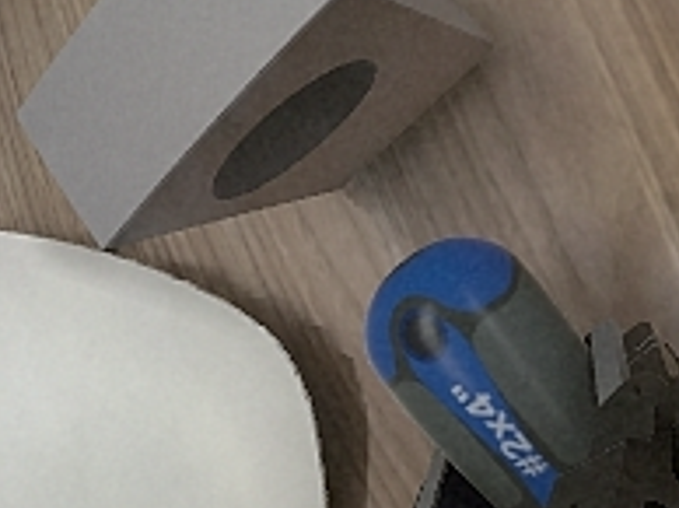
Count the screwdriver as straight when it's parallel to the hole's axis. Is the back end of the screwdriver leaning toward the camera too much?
Yes
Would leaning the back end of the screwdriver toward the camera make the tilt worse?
Yes
